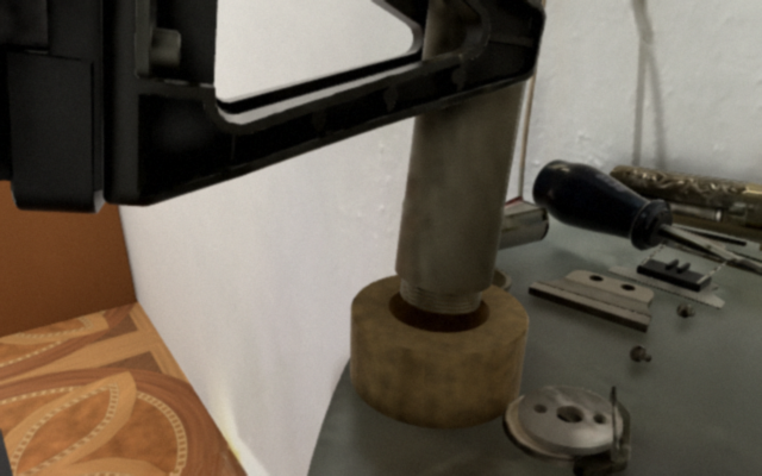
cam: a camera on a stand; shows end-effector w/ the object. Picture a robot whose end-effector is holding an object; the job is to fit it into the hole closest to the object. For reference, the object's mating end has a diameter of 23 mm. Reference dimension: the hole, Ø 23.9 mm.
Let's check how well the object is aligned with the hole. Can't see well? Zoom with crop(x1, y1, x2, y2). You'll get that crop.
crop(270, 100, 580, 410)
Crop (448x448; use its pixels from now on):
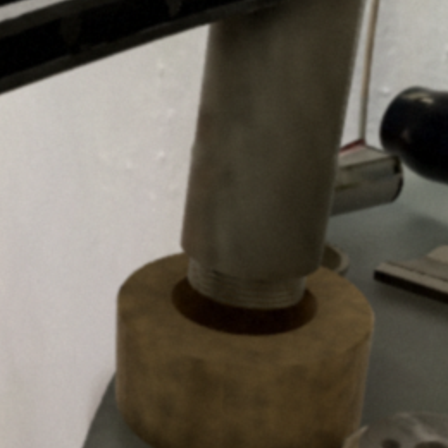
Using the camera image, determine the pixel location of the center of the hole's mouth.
(243, 298)
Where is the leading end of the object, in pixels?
(244, 286)
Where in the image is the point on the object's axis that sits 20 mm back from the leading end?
(262, 170)
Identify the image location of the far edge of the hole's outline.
(246, 268)
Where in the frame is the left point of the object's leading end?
(187, 277)
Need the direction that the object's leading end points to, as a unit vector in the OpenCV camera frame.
[-0.11, 0.95, 0.28]
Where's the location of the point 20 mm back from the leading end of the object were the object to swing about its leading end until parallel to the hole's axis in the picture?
(253, 172)
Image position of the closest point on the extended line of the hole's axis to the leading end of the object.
(244, 291)
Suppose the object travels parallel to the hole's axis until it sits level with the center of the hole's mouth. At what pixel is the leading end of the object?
(244, 293)
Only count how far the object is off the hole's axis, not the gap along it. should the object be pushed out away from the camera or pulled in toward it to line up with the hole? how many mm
pulled in toward the camera, 1.9 mm
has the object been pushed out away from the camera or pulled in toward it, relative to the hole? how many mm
pushed out away from the camera, 1.9 mm
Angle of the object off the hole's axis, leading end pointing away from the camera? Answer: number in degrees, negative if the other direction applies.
-5
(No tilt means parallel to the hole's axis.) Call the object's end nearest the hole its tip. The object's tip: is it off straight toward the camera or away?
Toward, by 5°.
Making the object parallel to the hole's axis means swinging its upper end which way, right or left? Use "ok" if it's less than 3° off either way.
left
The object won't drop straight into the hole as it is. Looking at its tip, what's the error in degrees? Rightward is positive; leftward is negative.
-4°
